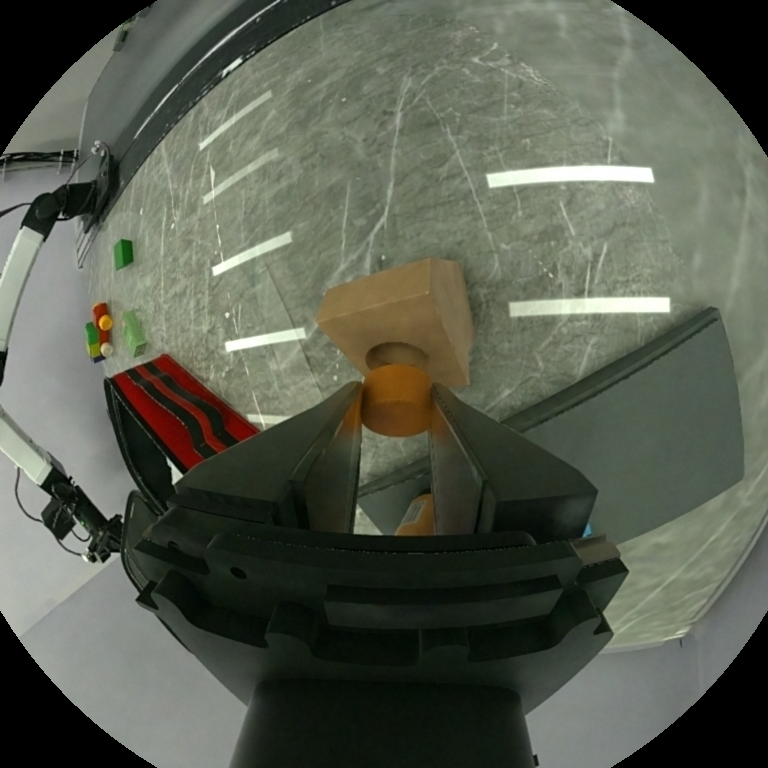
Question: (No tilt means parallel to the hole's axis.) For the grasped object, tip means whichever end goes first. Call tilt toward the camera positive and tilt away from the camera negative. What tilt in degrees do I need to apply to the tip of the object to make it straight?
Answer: +6°
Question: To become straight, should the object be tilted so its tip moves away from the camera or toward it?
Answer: It should be tilted so its tip moves toward the camera.
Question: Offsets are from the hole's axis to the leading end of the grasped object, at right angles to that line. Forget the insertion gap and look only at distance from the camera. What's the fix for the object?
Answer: Move it away from the camera.
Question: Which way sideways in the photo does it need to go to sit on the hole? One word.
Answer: left
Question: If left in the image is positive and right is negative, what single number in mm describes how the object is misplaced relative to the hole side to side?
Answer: -1 mm
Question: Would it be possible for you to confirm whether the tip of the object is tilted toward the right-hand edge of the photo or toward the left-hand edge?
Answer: It is tilted toward the left-hand edge.
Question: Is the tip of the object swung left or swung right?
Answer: It's swung left.
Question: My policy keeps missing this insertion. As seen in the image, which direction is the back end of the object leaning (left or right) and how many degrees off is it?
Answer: Right, 4 degrees
